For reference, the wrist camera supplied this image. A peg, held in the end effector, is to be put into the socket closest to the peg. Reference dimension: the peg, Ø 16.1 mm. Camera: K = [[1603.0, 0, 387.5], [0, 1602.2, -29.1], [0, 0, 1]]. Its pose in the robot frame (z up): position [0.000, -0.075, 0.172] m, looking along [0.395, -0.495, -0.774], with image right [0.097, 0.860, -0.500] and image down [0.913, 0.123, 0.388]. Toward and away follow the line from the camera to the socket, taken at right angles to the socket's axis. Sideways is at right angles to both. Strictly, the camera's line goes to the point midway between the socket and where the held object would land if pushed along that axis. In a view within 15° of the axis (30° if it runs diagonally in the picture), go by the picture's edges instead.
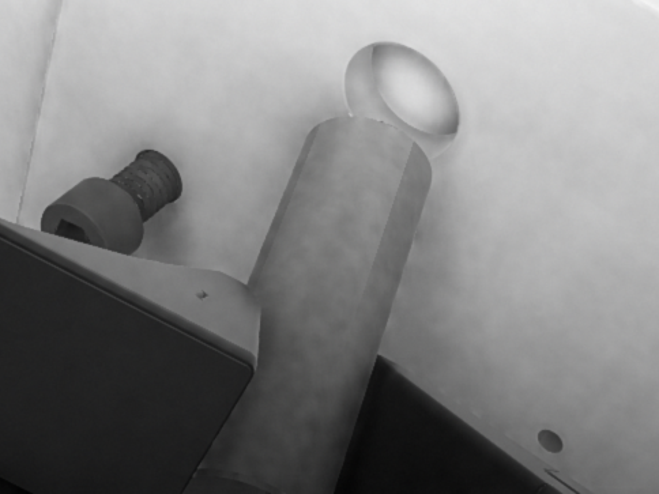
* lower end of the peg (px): (368, 161)
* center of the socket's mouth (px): (399, 102)
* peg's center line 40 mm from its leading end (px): (267, 442)
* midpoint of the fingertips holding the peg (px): (304, 353)
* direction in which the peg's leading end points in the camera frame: [0.25, -0.64, 0.73]
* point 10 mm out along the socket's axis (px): (360, 138)
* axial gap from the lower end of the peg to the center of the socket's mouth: 17.3 mm
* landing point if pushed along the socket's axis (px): (436, 96)
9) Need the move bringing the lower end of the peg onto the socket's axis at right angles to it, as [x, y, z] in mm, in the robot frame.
[1.9, -5.8, 0.0]
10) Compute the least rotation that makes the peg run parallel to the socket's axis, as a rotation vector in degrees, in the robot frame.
[13, -16, 0]
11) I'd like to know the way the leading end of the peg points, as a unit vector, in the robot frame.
[-0.27, -0.22, -0.94]
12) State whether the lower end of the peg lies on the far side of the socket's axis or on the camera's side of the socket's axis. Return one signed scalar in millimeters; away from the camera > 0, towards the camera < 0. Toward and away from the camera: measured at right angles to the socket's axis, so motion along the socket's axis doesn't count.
-5.4
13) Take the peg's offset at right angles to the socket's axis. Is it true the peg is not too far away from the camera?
Yes
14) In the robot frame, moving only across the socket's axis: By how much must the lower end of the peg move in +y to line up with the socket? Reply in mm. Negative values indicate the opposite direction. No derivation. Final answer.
-5.8
